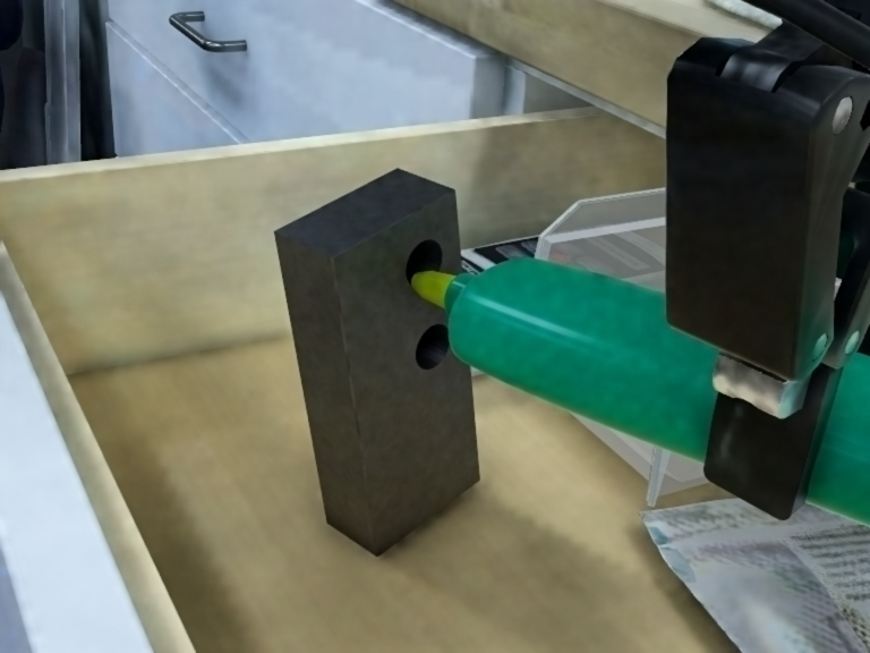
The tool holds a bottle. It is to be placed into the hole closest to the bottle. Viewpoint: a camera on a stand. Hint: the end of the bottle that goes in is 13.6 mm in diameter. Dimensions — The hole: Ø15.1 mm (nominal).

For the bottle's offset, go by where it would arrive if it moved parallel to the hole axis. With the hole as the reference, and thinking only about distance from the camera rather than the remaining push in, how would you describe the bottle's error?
Closer to the camera than the target

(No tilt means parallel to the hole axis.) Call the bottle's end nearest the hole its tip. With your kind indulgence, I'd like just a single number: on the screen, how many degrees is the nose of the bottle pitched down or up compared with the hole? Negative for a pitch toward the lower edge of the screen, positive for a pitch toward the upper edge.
-4°

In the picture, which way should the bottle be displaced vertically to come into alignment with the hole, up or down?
Up

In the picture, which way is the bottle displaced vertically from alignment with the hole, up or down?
Down
